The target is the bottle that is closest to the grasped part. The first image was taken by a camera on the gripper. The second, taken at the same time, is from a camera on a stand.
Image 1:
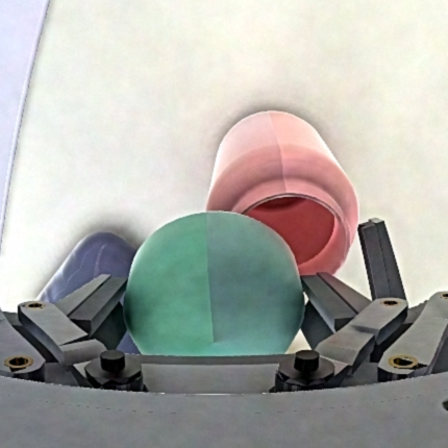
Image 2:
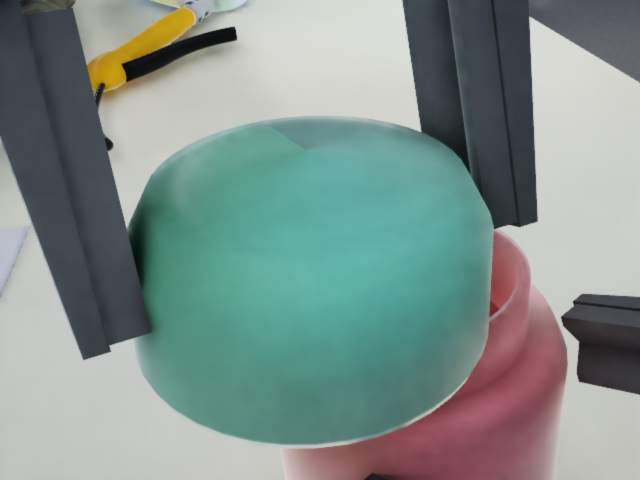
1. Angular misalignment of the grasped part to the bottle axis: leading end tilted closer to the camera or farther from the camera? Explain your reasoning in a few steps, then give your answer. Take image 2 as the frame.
Leading end at (313, 324)
30 mm back along its center line: (308, 201)
If it were straight, that would be at (298, 205)
The difference has a component of 3.2 px farther from the camera
At about 2.74 px/mm, that's 3.2 / 2.74 = 1.2 mm
Its tail end leans asin(1.2 / 30) = 2° that way, so its leading end points closer to the camera
=> closer
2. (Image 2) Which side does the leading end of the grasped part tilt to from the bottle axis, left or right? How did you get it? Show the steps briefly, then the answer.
Leading end at (313, 324)
30 mm back along its center line: (308, 201)
If it were straight, that would be at (298, 205)
The difference has a component of 10.5 px right
At about 5.2 px/mm, that's 10.5 / 5.2 = 2.0 mm
Its tail end leans asin(2.0 / 30) = 4° that way, so its leading end points left
=> left
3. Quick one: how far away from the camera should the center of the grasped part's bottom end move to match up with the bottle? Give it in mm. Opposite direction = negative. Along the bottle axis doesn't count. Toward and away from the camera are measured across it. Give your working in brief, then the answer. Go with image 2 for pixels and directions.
Image 2: leading end at (313, 324), bottle at (412, 272)
Image 1: leading end at (213, 281), bottle at (287, 247)
Let g be the gap along the axis, d the offset away from image 2's camera, and s the offset to the right in image 2
s ≈ -23.2 mm
In image 2 it looks -10.5 mm out along the axis: 0.8 g + 0.6 d + 0.05 s = -10.5
In image 1 it looks 9.4 mm out along the axis: 0.5 g - 0.68 d + 0.53 s = 9.4
Solving: g = 7.9 mm, d = -26.1 mm
=> 26.1
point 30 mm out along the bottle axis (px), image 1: (293, 285)
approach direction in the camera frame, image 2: [0.09, 0.82, 0.56]
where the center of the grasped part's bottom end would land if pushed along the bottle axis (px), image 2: (316, 351)
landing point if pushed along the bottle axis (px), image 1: (215, 272)
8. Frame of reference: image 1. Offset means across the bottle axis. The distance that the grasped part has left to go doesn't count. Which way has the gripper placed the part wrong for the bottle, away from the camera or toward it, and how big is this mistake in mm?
Away from the camera, 12.3 mm.
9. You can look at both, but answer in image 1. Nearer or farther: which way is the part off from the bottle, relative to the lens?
Farther
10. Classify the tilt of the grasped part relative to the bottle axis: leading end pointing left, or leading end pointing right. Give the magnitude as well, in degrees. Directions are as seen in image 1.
4° left
